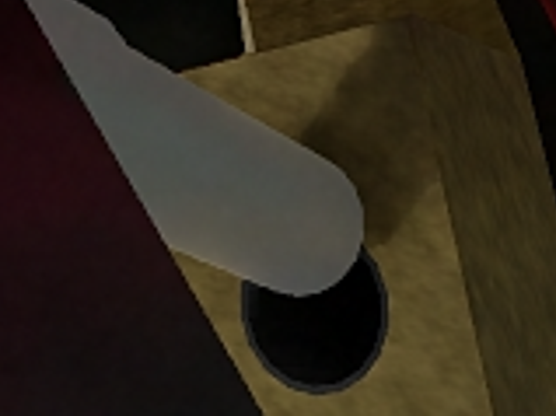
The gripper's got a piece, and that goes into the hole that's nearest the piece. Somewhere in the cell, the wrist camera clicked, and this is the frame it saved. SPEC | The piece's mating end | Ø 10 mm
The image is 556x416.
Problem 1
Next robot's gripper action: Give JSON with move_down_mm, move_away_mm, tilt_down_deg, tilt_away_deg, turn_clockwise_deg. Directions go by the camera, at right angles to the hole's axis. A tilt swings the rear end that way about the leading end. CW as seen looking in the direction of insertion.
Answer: {"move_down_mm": 5.3, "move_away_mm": -0.7, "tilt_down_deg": 6, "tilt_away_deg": 4, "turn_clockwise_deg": 0}
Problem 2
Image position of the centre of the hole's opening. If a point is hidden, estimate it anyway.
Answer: (312, 305)
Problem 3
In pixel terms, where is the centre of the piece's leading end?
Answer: (302, 225)
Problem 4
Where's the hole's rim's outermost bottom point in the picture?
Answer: (305, 385)
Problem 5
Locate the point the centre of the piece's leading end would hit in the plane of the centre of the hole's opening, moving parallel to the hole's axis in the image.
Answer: (310, 227)
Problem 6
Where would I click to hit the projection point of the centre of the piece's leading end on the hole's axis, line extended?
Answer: (304, 304)
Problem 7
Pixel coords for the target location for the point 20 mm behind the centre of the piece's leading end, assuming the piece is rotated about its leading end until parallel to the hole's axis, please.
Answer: (158, 193)
